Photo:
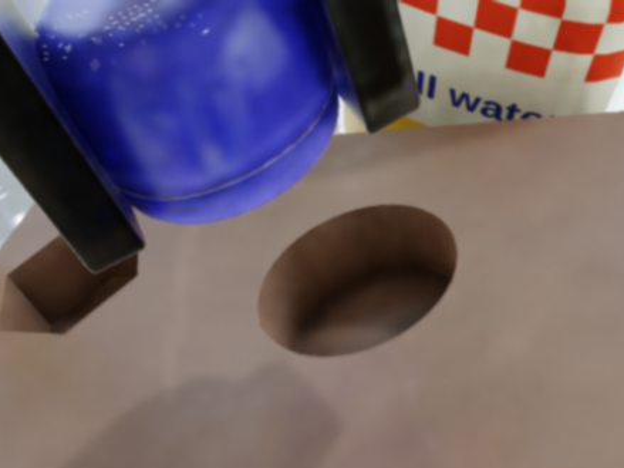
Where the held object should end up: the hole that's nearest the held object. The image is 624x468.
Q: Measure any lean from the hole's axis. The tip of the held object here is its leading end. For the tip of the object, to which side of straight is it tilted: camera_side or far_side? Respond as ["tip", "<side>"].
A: ["tip", "far_side"]

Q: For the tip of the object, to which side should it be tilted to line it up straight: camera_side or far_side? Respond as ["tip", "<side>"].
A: ["tip", "camera_side"]

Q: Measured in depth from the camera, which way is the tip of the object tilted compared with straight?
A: Away from the camera

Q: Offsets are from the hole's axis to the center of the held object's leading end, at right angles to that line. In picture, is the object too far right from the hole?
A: No

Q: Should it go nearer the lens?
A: No

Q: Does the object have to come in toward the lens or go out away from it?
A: out

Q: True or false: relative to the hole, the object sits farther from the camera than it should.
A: False
